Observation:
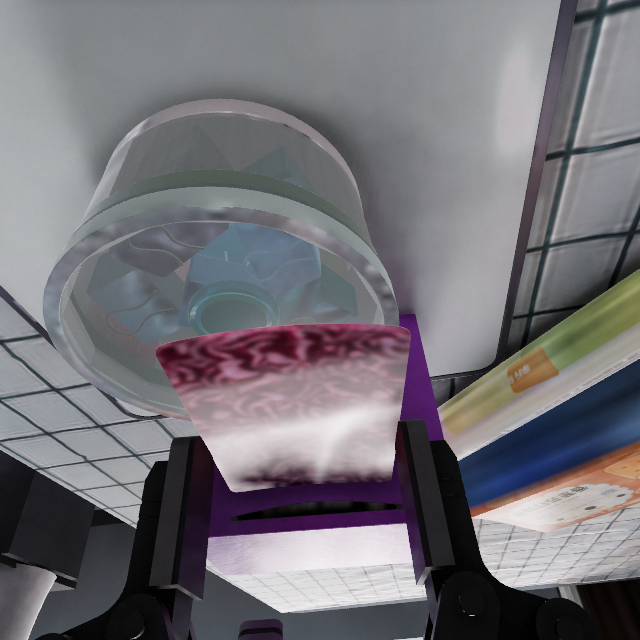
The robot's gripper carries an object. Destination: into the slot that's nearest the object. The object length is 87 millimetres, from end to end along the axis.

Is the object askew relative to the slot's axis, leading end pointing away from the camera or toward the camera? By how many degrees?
0.9° toward
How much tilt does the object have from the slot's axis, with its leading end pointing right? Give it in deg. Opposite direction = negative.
-0.9
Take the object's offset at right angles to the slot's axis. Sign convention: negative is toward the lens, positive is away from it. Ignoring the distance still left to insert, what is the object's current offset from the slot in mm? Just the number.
4.1
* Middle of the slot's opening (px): x=316, y=508
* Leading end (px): x=311, y=485
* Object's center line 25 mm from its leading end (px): x=305, y=454
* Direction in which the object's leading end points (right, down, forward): [0.06, 0.65, 0.76]
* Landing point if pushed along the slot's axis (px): x=314, y=497
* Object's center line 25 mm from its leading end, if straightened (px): x=304, y=456
